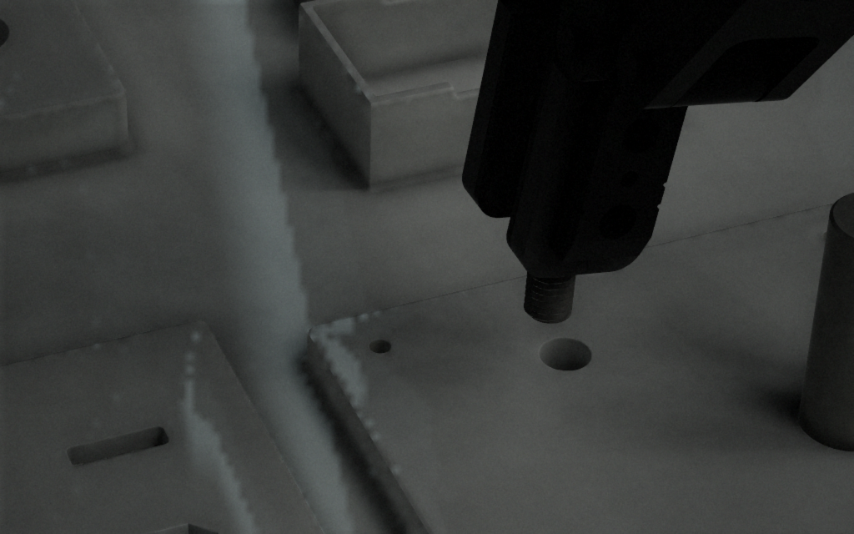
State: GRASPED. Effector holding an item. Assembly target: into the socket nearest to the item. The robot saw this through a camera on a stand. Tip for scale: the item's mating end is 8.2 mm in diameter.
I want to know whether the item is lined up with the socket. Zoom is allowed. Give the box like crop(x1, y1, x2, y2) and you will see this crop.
crop(440, 250, 620, 430)
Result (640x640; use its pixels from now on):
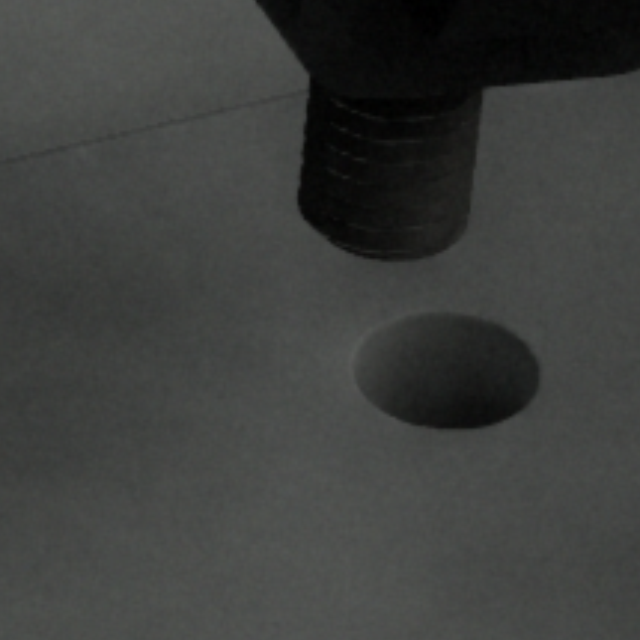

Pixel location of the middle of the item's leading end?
x=382, y=213

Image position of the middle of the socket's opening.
x=445, y=369

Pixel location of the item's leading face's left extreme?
x=295, y=204

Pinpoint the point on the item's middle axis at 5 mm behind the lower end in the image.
x=391, y=128

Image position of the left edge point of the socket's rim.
x=354, y=361

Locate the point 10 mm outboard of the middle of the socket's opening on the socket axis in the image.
x=458, y=207

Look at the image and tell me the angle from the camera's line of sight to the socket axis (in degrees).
51

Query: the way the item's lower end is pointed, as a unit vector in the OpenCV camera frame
[-0.06, 0.81, 0.58]

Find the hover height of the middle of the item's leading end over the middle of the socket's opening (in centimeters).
1.38

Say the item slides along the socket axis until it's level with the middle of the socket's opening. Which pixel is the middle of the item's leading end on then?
x=365, y=438

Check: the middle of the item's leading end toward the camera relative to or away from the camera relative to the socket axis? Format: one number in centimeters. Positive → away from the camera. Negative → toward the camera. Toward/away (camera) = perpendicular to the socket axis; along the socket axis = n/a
-0.58

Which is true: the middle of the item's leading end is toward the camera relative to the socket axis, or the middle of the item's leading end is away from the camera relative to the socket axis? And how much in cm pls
0.58 cm toward
